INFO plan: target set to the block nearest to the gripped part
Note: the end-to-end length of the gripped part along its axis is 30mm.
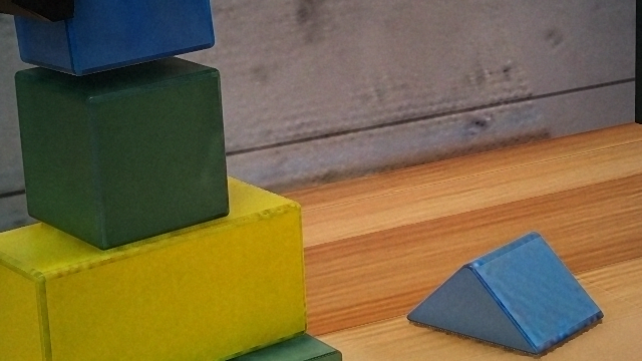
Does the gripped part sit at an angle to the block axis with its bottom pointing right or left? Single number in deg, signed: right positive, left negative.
4

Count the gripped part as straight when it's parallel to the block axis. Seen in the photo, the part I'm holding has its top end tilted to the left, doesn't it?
Yes

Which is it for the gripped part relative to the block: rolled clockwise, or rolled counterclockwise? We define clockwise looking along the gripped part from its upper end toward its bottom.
clockwise

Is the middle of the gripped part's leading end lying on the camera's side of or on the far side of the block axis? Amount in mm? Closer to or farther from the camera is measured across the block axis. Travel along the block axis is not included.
0.2 mm to the camera's side

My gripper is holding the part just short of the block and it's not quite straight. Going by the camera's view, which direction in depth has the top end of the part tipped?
Away from the camera

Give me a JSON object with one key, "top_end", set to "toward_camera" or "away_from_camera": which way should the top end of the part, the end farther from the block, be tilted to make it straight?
{"top_end": "toward_camera"}

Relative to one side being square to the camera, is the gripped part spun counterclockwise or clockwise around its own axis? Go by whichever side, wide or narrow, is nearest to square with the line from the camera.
counterclockwise
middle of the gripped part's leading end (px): (117, 55)
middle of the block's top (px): (115, 69)
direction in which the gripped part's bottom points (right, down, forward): [0.12, 0.96, 0.23]
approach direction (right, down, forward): [0.05, 0.95, 0.30]
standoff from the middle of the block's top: 2.6 mm
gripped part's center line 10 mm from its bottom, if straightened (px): (112, 4)
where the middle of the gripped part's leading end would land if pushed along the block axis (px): (118, 69)
